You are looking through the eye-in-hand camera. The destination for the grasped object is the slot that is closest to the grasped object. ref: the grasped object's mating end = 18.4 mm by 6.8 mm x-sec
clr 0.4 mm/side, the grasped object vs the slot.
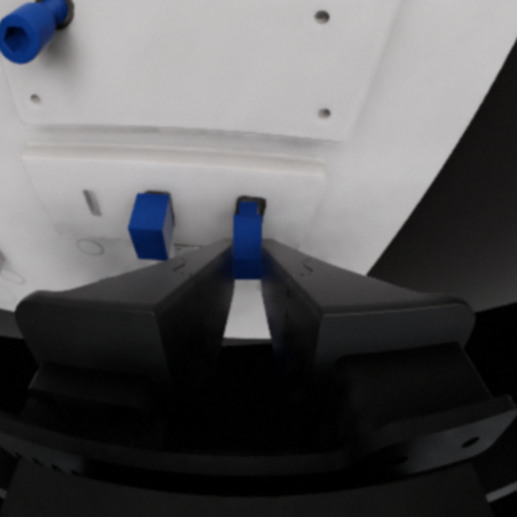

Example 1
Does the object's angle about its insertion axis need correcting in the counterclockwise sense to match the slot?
No.
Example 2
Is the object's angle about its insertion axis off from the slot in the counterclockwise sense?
Yes.
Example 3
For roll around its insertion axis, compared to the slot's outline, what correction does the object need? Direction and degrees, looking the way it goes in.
Clockwise 6°
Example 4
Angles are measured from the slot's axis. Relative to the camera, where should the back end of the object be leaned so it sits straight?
Away from the camera
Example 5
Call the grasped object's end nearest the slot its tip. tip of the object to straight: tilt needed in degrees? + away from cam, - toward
-16°
